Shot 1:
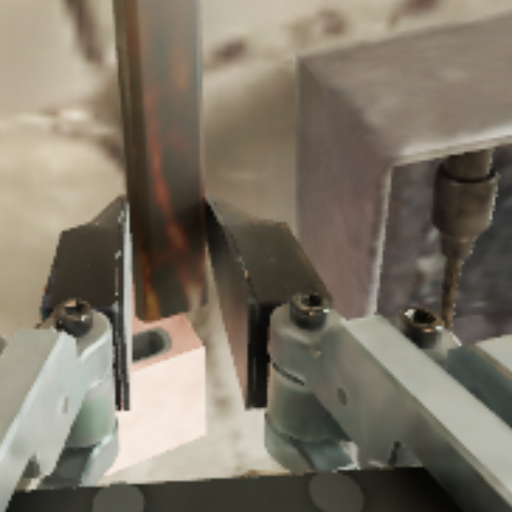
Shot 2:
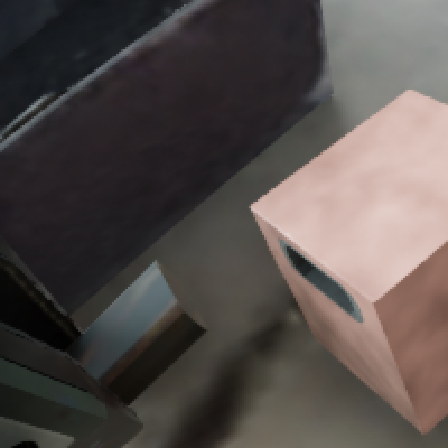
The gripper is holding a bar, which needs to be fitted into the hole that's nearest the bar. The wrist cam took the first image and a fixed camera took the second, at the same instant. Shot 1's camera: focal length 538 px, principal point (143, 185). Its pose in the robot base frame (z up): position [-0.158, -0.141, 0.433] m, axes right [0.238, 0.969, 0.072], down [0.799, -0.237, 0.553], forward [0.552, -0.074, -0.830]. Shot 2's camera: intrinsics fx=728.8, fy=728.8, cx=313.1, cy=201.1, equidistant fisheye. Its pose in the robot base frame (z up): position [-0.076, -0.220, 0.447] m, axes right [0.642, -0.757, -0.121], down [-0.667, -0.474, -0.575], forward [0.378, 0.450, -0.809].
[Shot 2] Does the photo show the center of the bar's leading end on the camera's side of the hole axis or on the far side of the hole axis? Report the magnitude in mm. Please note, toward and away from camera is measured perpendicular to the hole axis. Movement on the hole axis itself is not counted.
far side, 1.2 mm
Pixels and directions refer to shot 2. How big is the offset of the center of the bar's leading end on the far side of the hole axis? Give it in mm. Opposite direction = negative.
1.2
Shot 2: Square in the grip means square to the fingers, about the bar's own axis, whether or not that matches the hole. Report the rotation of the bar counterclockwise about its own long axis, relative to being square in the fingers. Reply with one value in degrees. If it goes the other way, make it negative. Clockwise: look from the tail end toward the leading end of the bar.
25
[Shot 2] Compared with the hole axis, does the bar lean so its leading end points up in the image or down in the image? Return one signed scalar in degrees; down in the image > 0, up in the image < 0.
-6
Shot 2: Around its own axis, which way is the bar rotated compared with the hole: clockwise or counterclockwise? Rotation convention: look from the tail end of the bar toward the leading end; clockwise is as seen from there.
counterclockwise
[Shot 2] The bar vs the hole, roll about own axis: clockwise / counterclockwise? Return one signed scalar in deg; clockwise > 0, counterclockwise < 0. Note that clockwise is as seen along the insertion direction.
-6
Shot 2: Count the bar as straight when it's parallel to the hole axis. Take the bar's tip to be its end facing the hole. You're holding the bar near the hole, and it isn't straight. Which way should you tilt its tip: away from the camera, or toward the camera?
away
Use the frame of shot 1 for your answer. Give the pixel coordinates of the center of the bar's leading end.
(171, 307)
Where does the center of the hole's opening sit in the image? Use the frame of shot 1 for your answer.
(130, 350)
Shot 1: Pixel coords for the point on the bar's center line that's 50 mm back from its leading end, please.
(162, 118)
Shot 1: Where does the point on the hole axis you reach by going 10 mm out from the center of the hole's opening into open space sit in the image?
(127, 326)
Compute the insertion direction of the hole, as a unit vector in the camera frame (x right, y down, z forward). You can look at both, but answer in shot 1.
[0.07, 0.83, 0.56]
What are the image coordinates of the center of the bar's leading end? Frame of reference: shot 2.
(181, 293)
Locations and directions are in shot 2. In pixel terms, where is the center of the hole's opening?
(319, 279)
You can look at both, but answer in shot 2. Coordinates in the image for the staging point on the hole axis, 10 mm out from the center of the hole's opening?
(277, 312)
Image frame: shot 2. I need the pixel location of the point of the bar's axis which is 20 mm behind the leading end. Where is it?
(106, 366)
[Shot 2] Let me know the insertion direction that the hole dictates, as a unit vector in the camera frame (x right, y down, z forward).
[0.76, -0.58, 0.30]
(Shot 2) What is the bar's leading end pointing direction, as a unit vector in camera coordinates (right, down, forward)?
[0.72, -0.69, 0.06]
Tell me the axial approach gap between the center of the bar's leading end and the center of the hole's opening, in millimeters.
21.8 mm
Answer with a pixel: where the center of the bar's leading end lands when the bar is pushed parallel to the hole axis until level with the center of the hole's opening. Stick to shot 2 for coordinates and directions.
(273, 223)
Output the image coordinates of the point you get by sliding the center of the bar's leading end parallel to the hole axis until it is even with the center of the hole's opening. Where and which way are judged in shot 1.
(174, 361)
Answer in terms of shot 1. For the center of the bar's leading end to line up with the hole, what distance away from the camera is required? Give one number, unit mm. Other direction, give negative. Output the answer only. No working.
5.6
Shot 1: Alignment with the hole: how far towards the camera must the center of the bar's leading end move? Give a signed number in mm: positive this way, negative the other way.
-5.6
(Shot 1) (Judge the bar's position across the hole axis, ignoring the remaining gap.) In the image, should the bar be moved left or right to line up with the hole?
Left
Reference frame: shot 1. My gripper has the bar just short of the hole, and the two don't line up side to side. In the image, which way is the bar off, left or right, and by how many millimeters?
Right, 12.4 mm
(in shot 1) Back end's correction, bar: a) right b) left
b
